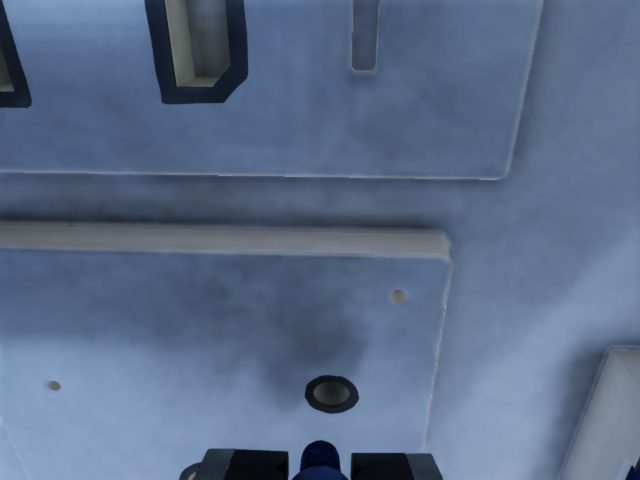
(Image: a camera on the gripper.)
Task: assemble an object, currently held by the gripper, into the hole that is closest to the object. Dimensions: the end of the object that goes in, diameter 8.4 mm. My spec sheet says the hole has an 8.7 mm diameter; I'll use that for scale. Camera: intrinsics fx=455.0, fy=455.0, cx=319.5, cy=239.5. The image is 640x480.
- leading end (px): [320, 459]
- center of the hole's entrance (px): [331, 395]
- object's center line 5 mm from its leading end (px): [319, 468]
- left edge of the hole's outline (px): [313, 394]
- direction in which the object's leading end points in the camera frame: [0.03, 0.09, 1.00]
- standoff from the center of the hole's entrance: 14.2 mm
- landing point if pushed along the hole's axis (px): [323, 407]

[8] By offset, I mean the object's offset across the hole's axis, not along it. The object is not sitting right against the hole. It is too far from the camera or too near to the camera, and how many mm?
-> Too far from the camera, by 4.3 mm.

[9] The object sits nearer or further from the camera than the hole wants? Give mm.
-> Further, 4.3 mm.

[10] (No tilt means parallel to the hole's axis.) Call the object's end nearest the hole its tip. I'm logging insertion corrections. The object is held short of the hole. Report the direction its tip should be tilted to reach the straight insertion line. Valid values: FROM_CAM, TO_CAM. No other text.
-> TO_CAM

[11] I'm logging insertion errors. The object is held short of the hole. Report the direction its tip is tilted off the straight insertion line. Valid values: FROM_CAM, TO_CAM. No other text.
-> FROM_CAM
